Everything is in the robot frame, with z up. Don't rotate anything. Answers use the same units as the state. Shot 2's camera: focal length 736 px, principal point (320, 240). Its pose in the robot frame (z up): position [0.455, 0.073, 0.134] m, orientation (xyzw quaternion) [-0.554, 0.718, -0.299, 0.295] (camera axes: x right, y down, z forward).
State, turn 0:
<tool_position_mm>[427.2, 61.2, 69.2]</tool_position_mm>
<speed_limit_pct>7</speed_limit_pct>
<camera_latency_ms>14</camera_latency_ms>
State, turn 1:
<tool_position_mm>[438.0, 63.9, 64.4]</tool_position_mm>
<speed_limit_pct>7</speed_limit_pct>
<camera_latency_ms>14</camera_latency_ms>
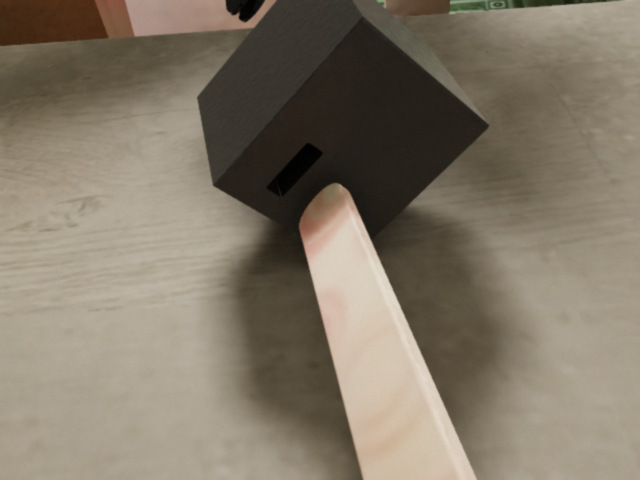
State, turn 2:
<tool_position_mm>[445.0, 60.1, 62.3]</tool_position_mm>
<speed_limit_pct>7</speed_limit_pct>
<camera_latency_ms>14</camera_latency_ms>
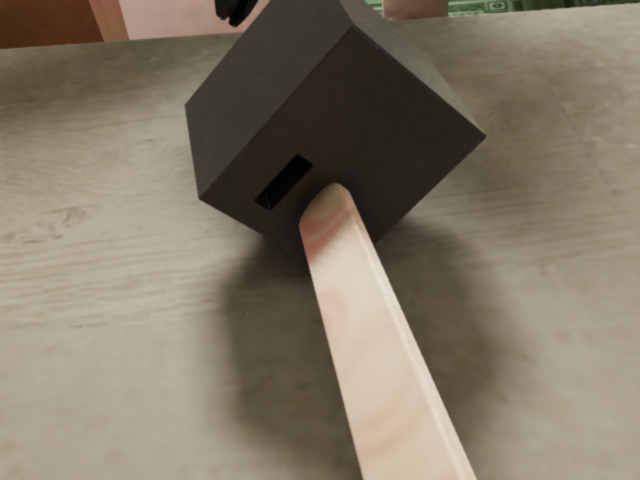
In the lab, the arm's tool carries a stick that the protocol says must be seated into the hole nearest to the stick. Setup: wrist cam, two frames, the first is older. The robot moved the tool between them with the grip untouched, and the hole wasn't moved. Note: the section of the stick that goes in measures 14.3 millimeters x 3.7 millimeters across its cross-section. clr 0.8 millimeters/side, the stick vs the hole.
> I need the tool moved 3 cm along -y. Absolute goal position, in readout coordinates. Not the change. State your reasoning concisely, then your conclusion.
Now at [445.0, 60.1, 62.3]
Move by [0.0, -30.0, 0.0]
x: 445.0 + 0.0 = 445.0
y: 60.1 - 30.0 = 30.1
z: 62.3 + 0.0 = 62.3
=> [445.0, 30.1, 62.3]

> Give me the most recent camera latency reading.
14 ms
